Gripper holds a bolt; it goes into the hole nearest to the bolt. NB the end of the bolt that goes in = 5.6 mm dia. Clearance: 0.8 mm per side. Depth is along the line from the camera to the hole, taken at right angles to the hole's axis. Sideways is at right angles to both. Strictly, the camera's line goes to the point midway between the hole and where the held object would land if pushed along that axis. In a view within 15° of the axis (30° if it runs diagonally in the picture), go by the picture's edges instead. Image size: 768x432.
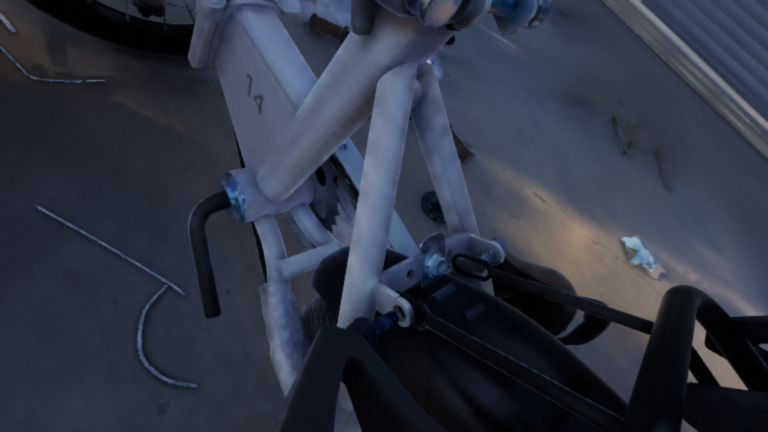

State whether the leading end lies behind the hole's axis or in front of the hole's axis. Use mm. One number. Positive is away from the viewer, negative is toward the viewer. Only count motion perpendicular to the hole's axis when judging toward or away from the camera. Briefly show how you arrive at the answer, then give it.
Leading end at x=393, y=317, hole at x=399, y=313
Gap along the axis ≈ 3.4 mm
Pushed straight in, it lands at x=399, y=313
Its miss has a component of 0.3 px away from the viewer
Scale that way ≈ 1.37 px/mm
Offset = 0.3 / 1.37 = 0.2 mm
=> 0.2
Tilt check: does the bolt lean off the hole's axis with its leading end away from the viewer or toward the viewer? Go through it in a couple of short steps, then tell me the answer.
If it were straight, the bolt would be seen about 58° from end-on
It's seen about 41° from end-on
Its tail end leans 58 - 41 = 17° toward the viewer, so its leading end points away from the viewer
=> away
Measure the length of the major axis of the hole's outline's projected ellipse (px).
18
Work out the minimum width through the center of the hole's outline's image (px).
10
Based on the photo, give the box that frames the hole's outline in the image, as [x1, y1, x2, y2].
[393, 305, 405, 321]
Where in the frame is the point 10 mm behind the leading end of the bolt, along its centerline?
x=377, y=326
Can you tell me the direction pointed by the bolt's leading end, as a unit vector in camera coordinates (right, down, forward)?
[0.60, -0.07, 0.80]
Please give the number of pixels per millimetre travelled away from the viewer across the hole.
1.4
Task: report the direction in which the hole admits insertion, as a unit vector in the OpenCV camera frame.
[0.73, -0.28, 0.62]
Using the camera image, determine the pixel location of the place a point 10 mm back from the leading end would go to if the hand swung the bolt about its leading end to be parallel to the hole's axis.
x=374, y=330
